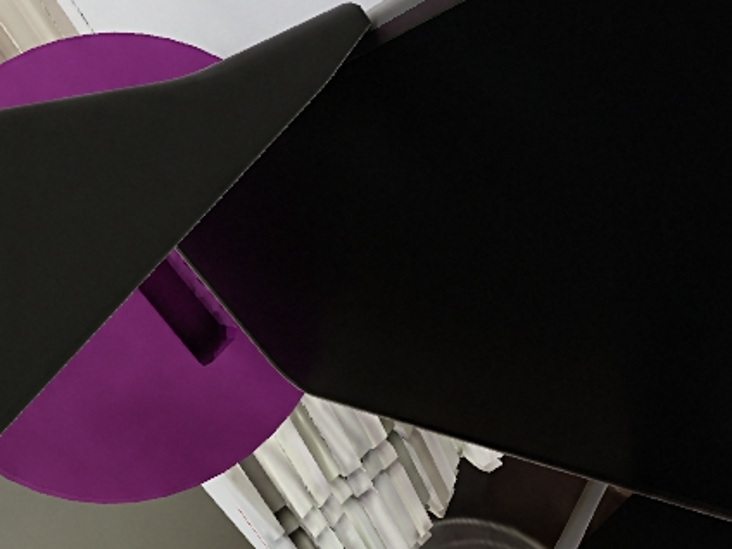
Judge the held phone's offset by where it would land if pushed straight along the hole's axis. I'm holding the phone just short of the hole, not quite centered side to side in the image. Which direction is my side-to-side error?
Rightward.
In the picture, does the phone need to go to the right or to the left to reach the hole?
It needs to go to the left.
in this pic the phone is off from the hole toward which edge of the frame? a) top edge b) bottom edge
b
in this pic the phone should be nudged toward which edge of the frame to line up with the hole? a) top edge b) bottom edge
a
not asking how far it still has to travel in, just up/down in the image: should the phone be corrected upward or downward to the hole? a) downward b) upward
b
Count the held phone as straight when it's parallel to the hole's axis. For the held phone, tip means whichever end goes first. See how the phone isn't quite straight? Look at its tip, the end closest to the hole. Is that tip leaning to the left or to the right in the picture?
Left
